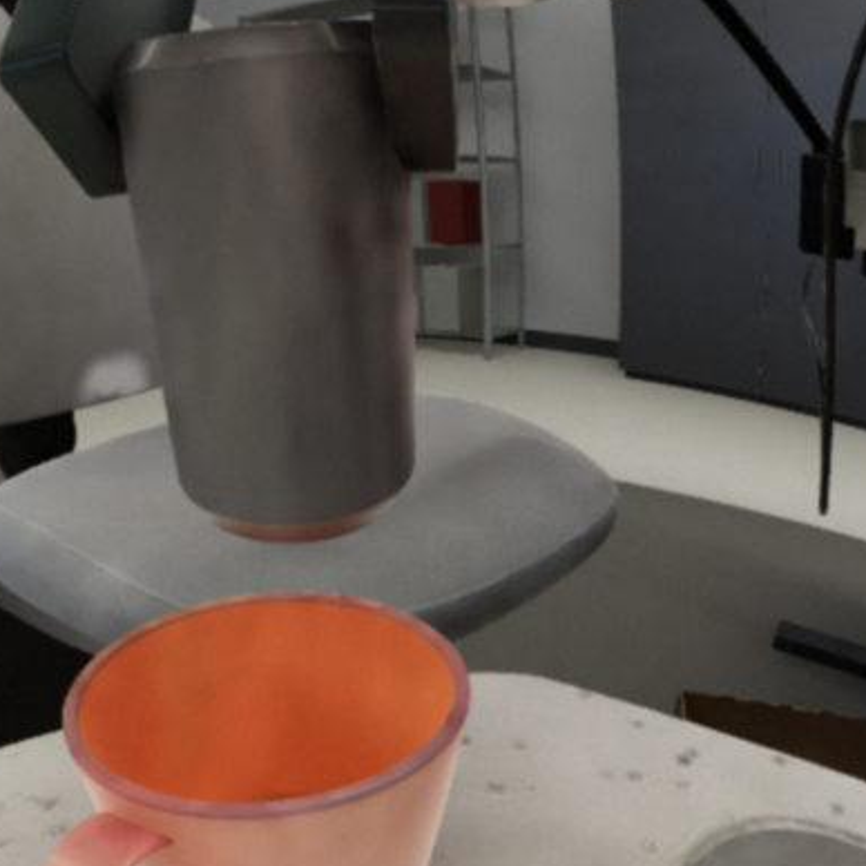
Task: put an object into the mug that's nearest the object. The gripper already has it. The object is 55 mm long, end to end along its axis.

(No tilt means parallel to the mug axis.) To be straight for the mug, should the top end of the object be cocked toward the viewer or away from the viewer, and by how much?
Away from the viewer, 12°
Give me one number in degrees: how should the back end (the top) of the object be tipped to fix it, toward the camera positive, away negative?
-12°
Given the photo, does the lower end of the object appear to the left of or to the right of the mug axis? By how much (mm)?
Right, 6.7 mm
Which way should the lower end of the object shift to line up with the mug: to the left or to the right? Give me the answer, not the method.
Left
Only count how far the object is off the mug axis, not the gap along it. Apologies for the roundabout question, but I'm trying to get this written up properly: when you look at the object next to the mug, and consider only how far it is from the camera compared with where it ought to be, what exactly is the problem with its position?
It's too close to the camera
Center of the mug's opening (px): (263, 678)
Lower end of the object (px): (298, 490)
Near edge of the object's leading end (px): (306, 546)
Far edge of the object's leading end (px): (291, 445)
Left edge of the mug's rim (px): (78, 696)
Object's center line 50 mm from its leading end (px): (257, 71)
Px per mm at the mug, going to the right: 7.2
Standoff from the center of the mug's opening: 27.3 mm
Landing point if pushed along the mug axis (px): (312, 680)
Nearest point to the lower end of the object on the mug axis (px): (243, 492)
